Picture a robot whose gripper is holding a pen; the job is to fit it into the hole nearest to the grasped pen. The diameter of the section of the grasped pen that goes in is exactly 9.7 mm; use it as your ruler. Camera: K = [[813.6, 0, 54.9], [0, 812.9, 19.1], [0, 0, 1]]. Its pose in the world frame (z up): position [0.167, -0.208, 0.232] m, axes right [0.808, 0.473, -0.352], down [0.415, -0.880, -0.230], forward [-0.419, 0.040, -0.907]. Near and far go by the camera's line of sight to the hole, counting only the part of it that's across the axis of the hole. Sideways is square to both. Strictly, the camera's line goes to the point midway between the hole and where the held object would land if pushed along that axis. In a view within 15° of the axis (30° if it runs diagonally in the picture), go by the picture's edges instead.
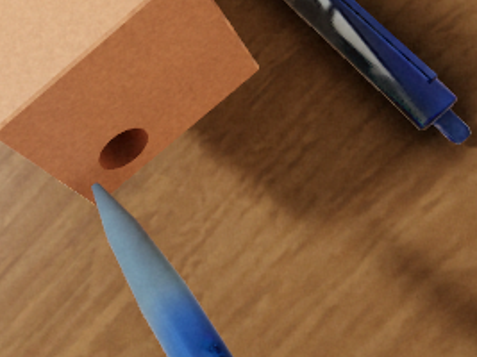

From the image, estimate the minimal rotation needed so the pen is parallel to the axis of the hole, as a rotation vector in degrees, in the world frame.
[2, 7, 0]

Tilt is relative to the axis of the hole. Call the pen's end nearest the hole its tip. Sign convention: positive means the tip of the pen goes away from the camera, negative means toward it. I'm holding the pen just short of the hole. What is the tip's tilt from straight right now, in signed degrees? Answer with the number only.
7

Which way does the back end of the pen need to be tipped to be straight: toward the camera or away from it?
The back end needs to be tipped away from the camera.

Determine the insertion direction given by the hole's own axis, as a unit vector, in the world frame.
[-0.89, 0.34, -0.30]

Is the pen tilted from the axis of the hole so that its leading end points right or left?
Right

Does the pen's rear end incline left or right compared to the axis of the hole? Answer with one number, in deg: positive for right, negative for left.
-2

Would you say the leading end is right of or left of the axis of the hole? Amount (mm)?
9.4 mm left

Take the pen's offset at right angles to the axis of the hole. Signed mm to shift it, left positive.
-9.4 mm

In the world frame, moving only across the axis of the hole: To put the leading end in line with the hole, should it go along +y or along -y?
+y
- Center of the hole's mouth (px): [123, 149]
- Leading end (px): [95, 186]
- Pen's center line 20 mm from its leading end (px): [139, 258]
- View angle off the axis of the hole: 59 degrees
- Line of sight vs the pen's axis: 53 degrees
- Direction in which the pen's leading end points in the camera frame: [-0.39, -0.55, 0.74]
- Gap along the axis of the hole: 2.7 mm
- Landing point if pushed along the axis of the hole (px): [89, 177]
